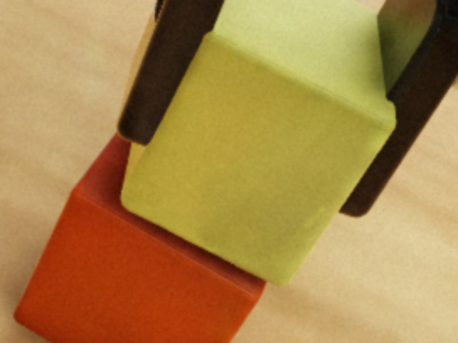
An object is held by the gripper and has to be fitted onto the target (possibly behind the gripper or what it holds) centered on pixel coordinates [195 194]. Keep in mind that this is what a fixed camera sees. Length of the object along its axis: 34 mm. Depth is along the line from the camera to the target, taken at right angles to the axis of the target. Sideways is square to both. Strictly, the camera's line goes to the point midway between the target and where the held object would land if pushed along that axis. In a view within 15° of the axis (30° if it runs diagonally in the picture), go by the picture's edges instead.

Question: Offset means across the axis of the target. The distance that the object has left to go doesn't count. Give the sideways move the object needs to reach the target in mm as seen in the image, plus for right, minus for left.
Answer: -1.5 mm
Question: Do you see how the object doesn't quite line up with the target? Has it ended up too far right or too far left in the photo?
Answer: It's ended up too far right.
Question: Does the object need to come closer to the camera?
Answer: Yes.
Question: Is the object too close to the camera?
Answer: No.
